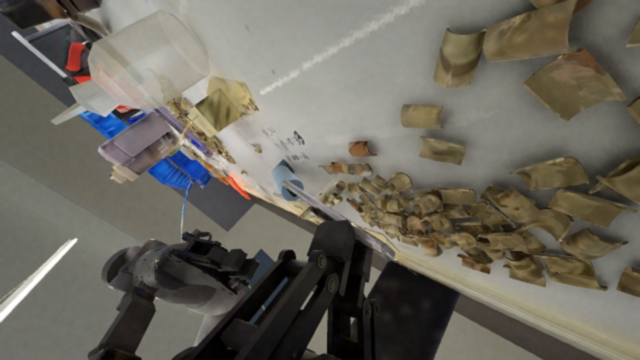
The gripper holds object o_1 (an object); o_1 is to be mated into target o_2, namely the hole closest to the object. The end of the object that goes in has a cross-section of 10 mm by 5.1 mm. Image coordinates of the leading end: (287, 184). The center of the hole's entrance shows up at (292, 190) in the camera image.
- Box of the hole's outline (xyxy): [287, 185, 298, 196]
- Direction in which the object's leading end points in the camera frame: [-0.51, -0.24, 0.83]
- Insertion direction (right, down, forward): [-0.37, -0.30, 0.88]
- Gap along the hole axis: 2.7 mm
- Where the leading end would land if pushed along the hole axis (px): (286, 183)
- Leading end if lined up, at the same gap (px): (293, 191)
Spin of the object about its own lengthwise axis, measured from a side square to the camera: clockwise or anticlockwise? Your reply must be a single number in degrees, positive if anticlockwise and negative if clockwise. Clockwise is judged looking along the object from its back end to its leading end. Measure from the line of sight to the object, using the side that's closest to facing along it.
-5
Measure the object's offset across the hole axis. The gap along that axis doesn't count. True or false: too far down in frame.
False
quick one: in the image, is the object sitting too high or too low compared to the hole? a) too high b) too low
a
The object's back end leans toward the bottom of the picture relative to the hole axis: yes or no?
No
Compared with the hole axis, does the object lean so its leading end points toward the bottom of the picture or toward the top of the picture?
Down
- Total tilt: 9 degrees
